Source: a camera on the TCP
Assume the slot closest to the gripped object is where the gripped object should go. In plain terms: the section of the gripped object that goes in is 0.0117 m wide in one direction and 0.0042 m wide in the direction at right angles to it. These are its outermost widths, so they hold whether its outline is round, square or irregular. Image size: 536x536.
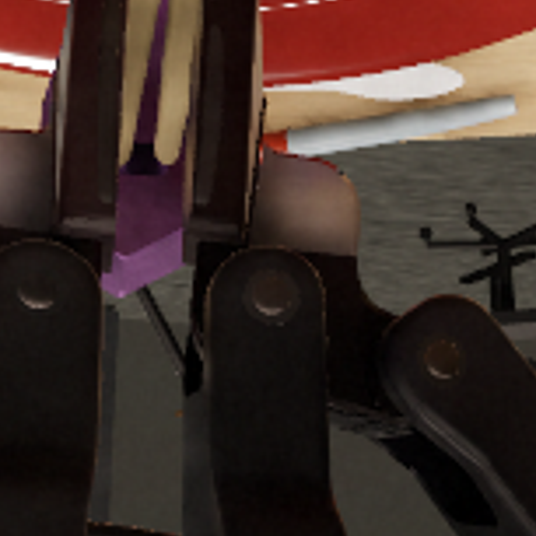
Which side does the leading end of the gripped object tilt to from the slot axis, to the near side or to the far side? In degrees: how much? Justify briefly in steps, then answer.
If it were straight, the gripped object would be seen about 19° from end-on
It's seen about 29° from end-on
Its back end leans 29 - 19 = 10° to the far side, so its leading end points to the near side
=> 10° to the near side
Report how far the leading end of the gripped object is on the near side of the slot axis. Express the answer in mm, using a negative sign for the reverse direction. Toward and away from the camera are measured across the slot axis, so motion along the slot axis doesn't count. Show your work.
Leading end at (142, 154), slot at (128, 158)
Gap along the axis ≈ 4.2 mm
Pushed straight in, it lands at (141, 162)
Its miss has a component of 2.2 px to the near side
Scale that way ≈ 5.68 px/mm
Offset = 2.2 / 5.68 = 0.4 mm
=> 0.4
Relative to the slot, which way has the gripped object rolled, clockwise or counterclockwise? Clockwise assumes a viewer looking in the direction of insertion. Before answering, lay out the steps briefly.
Across its leading end, its midline runs from (106, 155) to (177, 152)
Matched to the slot, that would run from (106, 151) to (178, 156)
So it's rolled about 6° counterclockwise
=> counterclockwise
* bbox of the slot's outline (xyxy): [87, 140, 168, 175]
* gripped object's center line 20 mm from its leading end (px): (151, 88)
